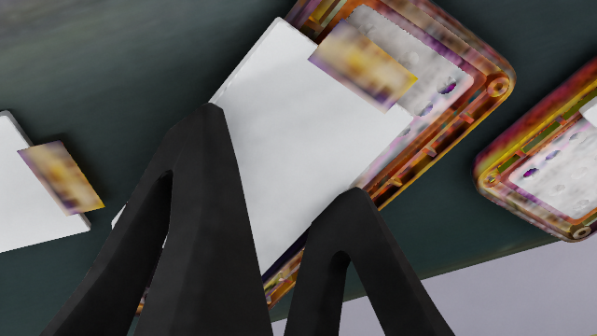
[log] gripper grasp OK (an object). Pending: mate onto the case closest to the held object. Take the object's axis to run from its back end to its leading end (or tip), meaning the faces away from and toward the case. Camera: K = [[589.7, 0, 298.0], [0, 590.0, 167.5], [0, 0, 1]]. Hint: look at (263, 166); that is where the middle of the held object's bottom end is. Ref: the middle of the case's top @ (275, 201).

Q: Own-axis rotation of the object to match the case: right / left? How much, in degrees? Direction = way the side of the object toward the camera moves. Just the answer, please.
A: 7 deg left
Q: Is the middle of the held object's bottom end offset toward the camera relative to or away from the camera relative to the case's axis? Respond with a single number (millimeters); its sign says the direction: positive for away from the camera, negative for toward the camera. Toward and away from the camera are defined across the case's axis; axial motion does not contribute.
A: -19.8
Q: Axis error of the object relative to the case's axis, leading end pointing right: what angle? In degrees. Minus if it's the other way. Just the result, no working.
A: -9
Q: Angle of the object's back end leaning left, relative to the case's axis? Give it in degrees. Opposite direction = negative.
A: -9
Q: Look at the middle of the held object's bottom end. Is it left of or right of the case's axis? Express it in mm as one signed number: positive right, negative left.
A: -1.6
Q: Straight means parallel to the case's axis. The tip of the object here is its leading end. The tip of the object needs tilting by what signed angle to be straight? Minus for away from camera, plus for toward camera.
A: +5°
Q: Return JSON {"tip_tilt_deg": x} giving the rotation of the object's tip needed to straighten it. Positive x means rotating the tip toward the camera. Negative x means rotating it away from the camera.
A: {"tip_tilt_deg": 5}
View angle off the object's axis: 40 deg
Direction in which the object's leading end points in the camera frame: [-0.28, -0.60, 0.75]
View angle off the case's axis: 48 deg
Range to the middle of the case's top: 15.1 cm
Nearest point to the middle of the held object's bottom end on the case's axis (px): (278, 222)
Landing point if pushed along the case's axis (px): (260, 145)
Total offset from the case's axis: 19.8 mm
